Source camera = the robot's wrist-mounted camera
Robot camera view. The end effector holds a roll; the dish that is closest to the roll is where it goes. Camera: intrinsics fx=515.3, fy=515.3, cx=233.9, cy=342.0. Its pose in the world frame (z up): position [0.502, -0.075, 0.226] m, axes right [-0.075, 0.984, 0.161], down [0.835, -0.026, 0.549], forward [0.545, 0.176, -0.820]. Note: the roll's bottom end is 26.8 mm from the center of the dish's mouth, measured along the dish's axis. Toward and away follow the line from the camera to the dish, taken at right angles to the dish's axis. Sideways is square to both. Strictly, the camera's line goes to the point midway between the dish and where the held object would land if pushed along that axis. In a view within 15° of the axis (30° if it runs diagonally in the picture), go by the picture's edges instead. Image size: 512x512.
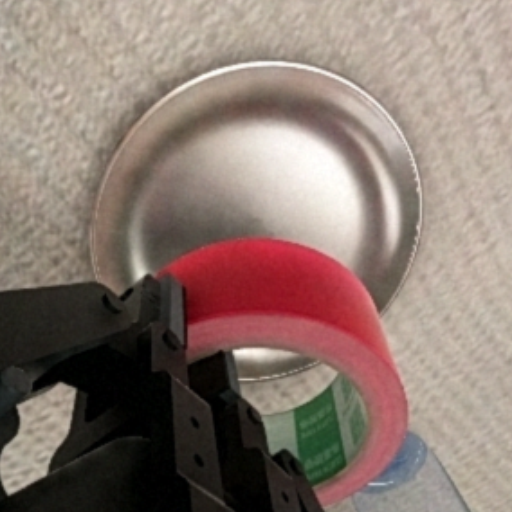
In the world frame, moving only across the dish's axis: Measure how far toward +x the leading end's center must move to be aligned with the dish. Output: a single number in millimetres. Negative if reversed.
-32
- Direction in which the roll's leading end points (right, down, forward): [0.01, -0.63, 0.78]
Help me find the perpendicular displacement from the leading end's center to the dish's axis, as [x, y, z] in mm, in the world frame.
[-32.5, 5.8, 0.0]
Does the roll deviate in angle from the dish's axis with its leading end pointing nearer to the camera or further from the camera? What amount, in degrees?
Nearer, 1°
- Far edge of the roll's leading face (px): (290, 431)
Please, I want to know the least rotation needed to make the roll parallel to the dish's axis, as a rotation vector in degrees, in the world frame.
[-10, -6, 0]
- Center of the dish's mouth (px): (263, 250)
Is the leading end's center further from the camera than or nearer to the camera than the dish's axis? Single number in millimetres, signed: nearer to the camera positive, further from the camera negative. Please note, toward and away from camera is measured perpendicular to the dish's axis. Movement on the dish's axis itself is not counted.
-27
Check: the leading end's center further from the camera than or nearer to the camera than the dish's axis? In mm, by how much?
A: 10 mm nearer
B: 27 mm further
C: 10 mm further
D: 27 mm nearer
B
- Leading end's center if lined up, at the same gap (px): (278, 279)
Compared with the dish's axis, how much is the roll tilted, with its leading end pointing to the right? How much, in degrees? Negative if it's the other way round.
11
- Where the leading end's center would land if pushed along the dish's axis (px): (242, 318)
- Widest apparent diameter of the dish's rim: 331 px
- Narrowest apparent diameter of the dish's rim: 298 px
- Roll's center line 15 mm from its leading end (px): (254, 377)
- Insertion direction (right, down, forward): [-0.16, -0.55, 0.82]
